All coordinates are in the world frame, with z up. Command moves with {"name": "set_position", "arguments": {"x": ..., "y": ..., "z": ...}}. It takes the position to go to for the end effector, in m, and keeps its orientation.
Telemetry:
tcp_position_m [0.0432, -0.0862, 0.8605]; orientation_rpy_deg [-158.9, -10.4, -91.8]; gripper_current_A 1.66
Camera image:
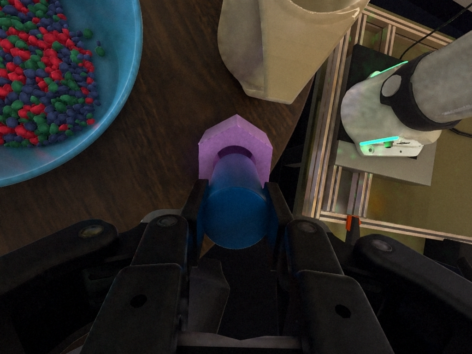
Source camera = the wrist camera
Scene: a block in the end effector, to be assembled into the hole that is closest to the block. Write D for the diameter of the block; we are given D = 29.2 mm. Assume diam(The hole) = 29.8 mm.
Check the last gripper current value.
1.66 A

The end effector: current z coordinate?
0.8605 m
